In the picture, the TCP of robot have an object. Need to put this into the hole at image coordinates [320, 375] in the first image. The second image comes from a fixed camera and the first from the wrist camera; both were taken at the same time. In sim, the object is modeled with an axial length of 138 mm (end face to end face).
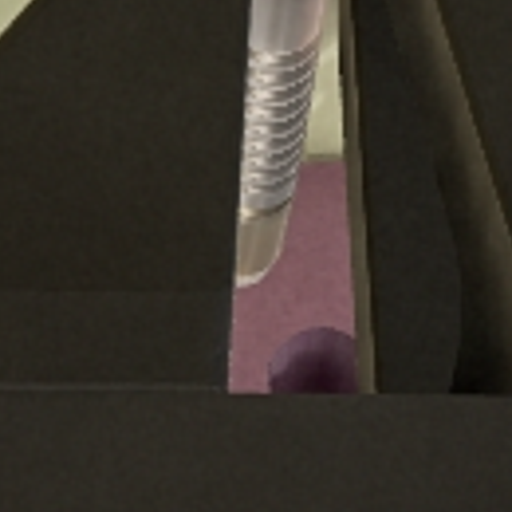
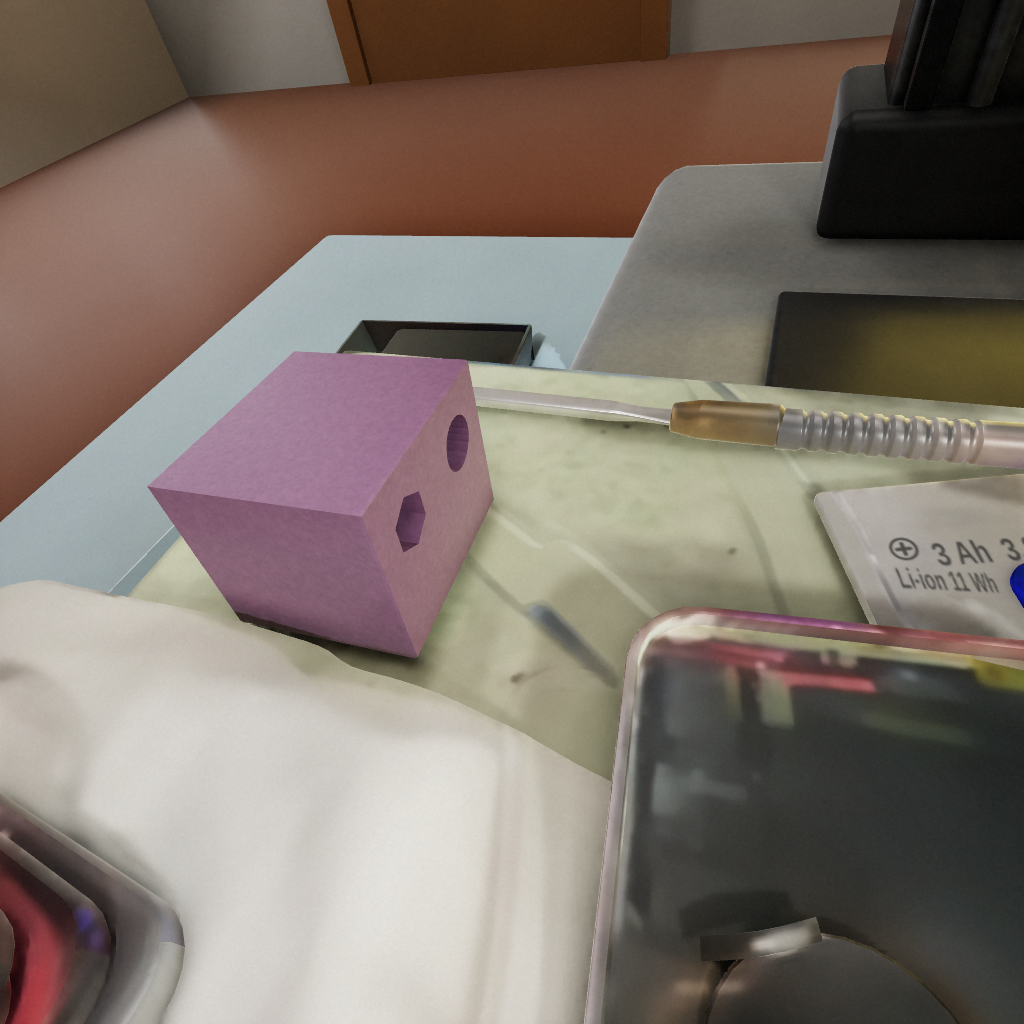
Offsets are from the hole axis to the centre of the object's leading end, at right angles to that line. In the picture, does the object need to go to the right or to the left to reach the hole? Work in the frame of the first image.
It needs to go to the right.

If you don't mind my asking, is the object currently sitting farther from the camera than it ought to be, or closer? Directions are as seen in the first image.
closer

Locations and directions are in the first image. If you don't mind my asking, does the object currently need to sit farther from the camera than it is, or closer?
farther
